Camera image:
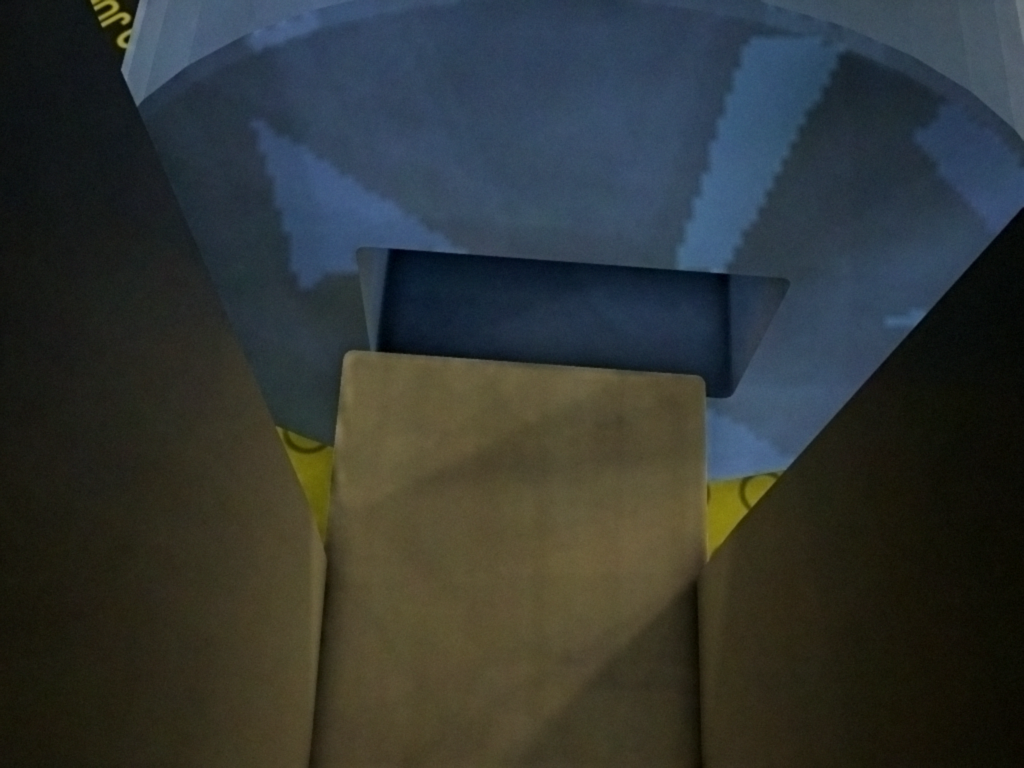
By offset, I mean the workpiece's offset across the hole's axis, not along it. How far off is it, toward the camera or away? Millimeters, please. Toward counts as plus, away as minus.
+0.6 mm
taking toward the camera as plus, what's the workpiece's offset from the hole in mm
+0.6 mm
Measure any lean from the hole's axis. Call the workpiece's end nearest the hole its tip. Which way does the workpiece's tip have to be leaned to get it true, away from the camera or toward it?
Away
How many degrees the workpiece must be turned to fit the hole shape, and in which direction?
3° counterclockwise
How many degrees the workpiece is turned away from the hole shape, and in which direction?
3° clockwise
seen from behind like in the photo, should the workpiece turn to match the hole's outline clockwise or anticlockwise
anticlockwise
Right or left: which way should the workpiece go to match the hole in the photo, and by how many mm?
Right, 3.1 mm
